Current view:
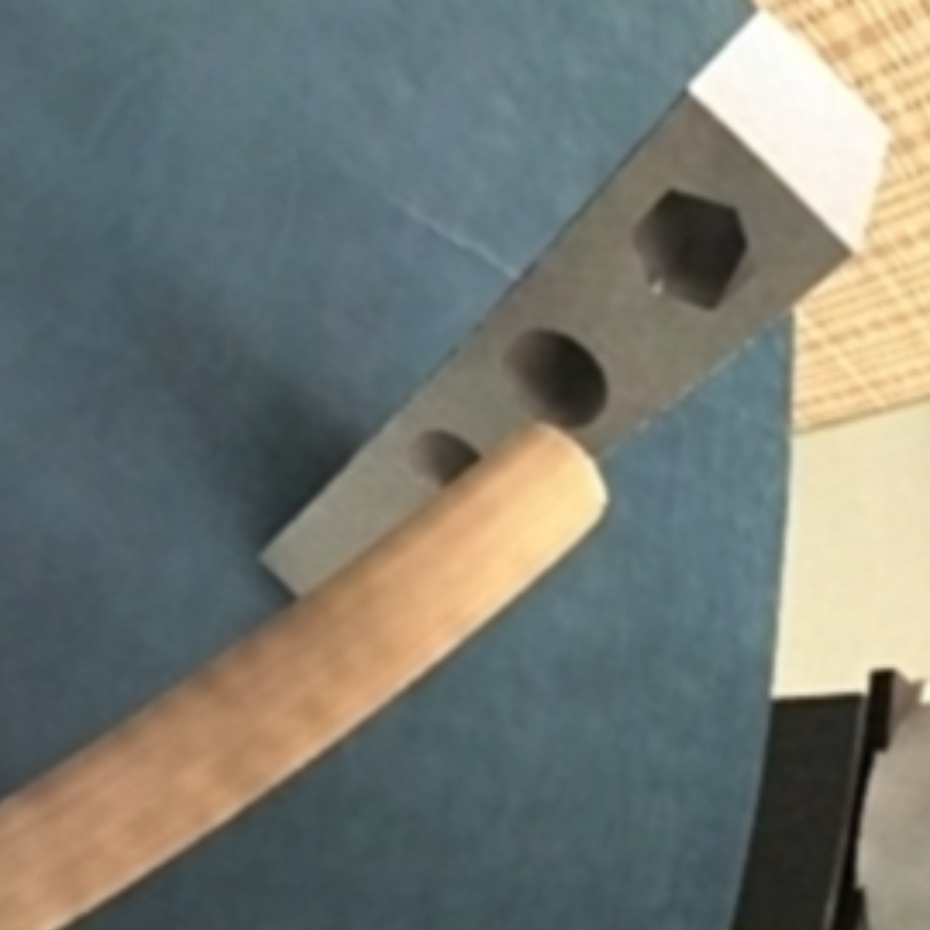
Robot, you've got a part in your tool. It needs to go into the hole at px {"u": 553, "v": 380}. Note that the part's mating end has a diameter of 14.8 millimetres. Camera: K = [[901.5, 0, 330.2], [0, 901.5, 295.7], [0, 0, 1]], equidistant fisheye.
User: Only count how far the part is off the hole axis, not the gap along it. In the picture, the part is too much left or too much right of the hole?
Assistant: Too much right
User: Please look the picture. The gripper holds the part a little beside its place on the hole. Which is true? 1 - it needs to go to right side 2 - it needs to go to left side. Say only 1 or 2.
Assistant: 2
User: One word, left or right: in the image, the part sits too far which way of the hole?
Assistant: right
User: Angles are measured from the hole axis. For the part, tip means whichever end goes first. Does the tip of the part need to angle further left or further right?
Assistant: Further left
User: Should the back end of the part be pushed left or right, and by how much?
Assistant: Right, 12°
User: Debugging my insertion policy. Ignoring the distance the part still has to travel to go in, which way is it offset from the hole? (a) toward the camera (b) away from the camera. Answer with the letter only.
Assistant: a
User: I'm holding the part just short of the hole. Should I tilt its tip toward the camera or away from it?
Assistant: Away from the camera.
